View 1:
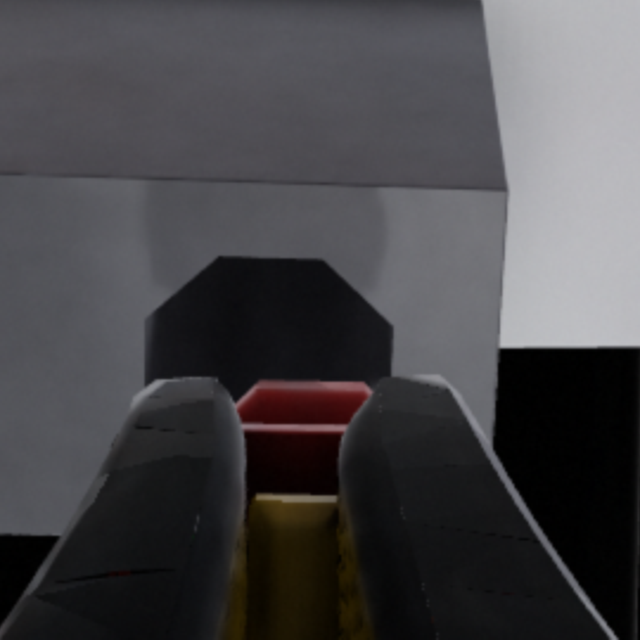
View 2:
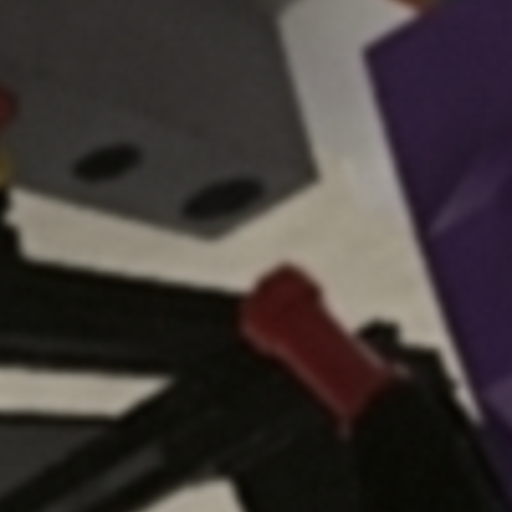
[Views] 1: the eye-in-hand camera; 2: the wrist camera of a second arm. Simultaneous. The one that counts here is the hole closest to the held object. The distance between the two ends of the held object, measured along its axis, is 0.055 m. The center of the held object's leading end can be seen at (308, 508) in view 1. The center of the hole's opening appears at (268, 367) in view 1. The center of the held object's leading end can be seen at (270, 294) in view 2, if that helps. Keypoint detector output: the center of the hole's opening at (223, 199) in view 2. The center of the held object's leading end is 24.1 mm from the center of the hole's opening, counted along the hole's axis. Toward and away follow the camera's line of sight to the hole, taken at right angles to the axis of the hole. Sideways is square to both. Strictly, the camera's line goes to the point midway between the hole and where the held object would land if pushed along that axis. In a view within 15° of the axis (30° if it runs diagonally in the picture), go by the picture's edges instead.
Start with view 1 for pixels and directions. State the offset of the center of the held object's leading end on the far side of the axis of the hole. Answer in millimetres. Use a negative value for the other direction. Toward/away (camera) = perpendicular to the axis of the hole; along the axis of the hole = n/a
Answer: -2.8

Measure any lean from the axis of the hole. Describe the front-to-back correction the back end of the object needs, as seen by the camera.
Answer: Leaning away from the camera

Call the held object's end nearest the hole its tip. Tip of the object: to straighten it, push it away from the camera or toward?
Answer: Toward

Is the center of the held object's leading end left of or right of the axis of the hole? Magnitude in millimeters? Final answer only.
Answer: Right, 4.0 mm
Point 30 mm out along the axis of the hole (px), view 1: (249, 585)
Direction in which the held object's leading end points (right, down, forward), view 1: [-0.02, 0.16, 0.99]
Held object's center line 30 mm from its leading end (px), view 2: (352, 380)
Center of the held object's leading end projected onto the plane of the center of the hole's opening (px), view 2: (241, 197)
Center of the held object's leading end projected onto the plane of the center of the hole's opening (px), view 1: (316, 342)
